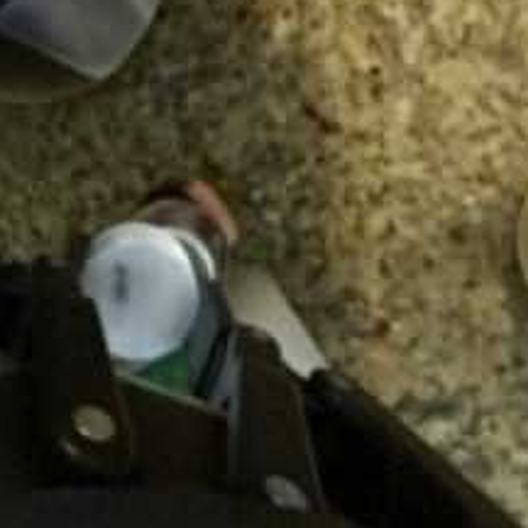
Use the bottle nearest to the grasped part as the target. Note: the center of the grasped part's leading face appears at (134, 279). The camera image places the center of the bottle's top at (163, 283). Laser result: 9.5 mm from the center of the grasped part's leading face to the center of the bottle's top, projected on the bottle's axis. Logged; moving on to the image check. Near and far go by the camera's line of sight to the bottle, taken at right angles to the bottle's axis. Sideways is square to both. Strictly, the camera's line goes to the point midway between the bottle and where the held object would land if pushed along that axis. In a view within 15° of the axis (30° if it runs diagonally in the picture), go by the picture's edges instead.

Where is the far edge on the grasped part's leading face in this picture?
(108, 330)
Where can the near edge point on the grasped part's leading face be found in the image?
(160, 228)
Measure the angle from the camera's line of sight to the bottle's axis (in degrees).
19 degrees
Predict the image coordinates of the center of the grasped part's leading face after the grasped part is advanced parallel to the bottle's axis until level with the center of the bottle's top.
(139, 271)
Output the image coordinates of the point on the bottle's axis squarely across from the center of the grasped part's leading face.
(160, 291)
